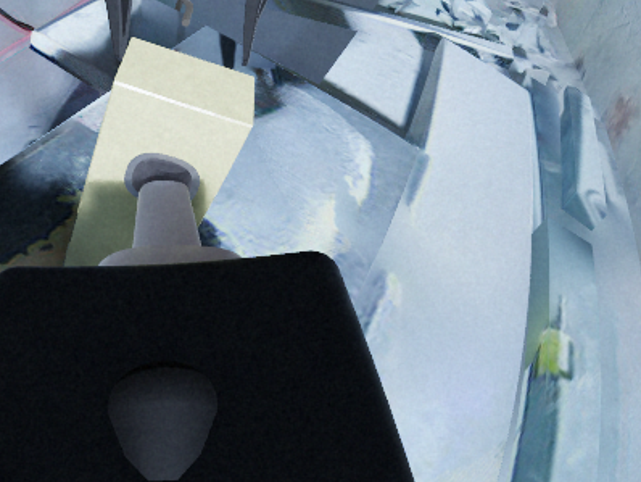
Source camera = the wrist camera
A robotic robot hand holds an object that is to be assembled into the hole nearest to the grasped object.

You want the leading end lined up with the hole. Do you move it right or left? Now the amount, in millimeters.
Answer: Left, 1.3 mm
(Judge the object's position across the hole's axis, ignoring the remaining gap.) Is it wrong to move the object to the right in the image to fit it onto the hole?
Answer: Yes
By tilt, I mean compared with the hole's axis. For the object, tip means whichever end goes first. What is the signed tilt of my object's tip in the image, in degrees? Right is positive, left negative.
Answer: -14°
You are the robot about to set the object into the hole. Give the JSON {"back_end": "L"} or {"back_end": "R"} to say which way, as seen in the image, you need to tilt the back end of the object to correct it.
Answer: {"back_end": "L"}
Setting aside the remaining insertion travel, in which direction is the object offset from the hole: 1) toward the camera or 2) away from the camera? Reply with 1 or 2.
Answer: 1
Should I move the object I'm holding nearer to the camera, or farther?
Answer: I should move it farther.
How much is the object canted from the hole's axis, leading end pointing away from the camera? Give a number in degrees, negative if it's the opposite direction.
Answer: -12
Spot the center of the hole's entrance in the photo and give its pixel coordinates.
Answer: (161, 181)
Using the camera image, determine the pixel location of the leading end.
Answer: (163, 192)
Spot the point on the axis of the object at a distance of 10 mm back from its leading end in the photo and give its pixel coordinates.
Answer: (164, 219)
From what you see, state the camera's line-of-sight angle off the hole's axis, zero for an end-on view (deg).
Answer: 46°
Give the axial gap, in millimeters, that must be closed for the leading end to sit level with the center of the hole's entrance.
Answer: 7.8 mm
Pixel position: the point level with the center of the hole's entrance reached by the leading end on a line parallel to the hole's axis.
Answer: (166, 176)
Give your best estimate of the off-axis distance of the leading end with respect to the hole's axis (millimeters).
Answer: 3.2 mm
